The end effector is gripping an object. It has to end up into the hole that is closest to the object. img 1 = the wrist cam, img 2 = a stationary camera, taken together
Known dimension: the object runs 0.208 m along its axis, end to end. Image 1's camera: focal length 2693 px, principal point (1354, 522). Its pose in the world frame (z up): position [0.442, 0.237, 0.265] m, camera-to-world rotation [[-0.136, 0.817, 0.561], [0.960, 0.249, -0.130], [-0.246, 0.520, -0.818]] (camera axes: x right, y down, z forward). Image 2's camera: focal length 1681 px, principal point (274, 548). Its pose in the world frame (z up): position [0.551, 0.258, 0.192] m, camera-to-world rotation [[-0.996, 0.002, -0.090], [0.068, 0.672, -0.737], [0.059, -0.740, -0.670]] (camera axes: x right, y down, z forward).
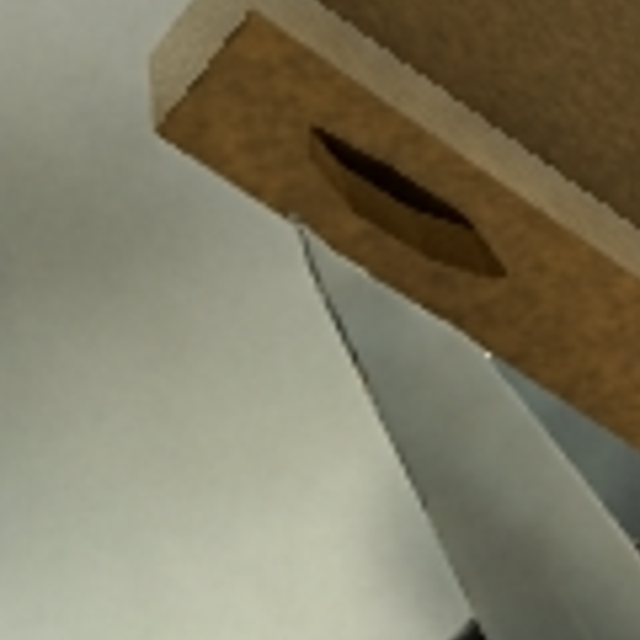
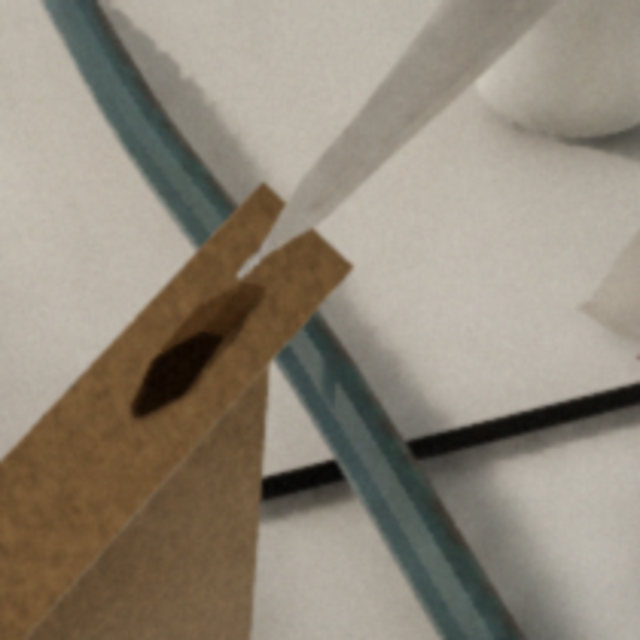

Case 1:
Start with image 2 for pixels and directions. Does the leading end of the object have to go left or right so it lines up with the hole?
Left
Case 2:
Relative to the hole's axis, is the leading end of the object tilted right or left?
Right
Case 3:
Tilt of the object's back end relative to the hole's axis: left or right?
Left
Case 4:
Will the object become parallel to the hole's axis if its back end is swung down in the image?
No
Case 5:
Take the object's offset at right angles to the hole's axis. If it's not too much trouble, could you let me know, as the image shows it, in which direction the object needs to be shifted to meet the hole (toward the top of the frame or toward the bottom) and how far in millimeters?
Toward the bottom of the frame, 3.4 mm
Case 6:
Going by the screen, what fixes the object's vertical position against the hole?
Bring it lower
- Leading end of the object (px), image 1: (384, 288)
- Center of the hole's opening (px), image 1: (404, 210)
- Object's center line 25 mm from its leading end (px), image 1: (465, 432)
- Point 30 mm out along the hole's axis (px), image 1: (449, 334)
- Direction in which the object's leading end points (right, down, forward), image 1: [-0.47, -0.41, 0.78]
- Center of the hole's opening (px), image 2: (195, 346)
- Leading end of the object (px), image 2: (306, 204)
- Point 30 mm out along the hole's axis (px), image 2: (309, 218)
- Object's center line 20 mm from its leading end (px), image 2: (393, 110)
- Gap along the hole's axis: 24.6 mm
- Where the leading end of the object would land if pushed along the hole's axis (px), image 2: (214, 311)
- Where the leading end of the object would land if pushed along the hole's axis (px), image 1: (354, 190)
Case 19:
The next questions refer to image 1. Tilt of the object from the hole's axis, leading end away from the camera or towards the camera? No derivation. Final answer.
Towards
